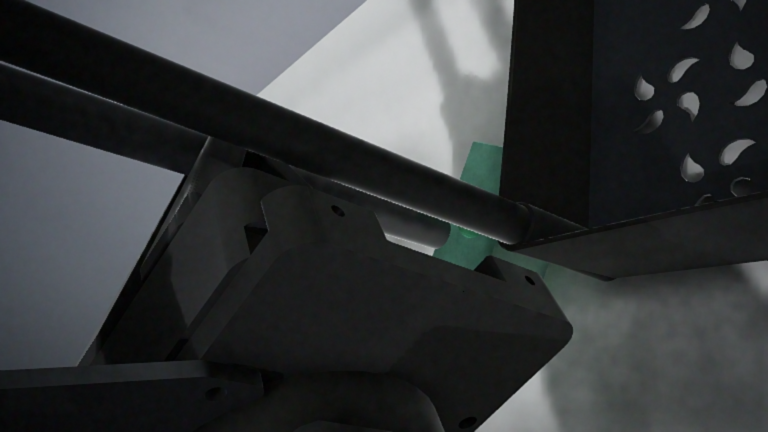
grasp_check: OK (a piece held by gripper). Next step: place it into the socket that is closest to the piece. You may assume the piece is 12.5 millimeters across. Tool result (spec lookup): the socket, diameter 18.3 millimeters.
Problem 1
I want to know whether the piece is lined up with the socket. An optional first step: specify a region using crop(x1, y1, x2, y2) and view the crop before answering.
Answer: crop(330, 160, 540, 370)
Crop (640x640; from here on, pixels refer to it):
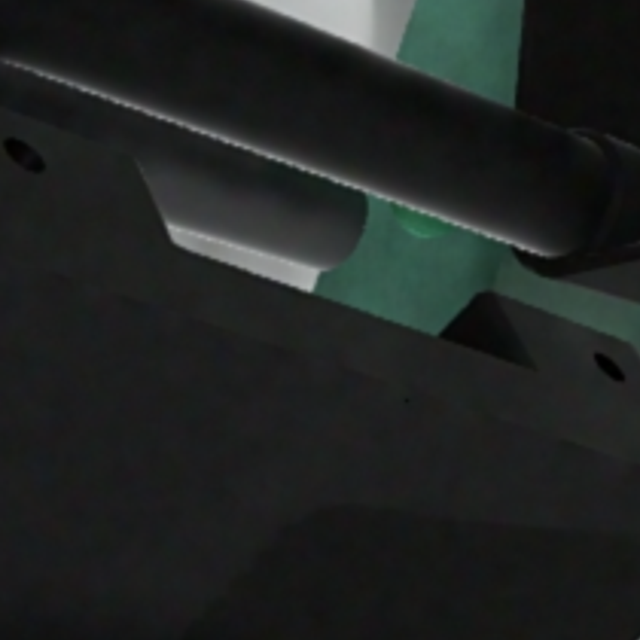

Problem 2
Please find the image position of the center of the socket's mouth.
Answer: (442, 164)

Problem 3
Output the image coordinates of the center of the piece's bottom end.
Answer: (332, 220)

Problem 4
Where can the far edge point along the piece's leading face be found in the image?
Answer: (298, 206)

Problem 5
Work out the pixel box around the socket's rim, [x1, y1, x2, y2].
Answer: [388, 91, 498, 237]

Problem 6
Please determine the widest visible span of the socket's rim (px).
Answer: 152 px

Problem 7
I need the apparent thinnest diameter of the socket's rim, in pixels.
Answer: 102 px

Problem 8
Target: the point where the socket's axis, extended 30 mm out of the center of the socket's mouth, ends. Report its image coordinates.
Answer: (256, 93)

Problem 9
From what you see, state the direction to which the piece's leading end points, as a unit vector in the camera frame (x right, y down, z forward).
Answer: [0.74, 0.24, 0.63]

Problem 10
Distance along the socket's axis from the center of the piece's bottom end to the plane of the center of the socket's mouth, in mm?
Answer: 13 mm

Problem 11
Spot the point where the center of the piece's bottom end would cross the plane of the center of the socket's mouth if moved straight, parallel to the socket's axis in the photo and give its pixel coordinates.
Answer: (413, 248)

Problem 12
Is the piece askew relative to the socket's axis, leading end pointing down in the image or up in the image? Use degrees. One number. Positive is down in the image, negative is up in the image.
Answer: -1

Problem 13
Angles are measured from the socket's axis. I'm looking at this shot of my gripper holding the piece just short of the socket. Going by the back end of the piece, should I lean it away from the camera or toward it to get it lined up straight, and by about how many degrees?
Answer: Away from the camera, 3°
